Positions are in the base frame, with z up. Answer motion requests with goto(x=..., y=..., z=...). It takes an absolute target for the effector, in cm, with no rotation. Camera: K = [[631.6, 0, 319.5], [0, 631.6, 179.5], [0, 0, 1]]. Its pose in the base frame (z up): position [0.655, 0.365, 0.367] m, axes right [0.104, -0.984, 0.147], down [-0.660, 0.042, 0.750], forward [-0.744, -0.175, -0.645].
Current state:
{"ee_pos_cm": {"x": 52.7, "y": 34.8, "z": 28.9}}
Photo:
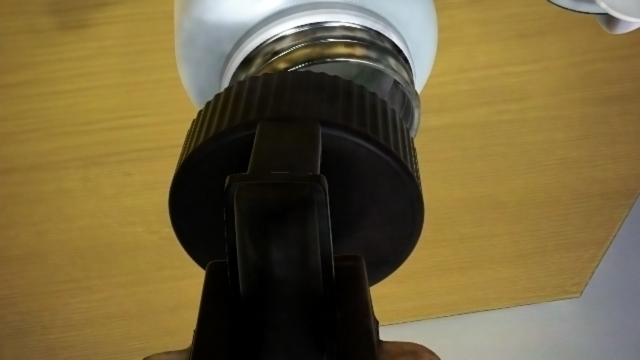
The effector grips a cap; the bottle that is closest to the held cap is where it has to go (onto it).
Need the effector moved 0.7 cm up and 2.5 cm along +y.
goto(x=52.7, y=37.3, z=29.6)
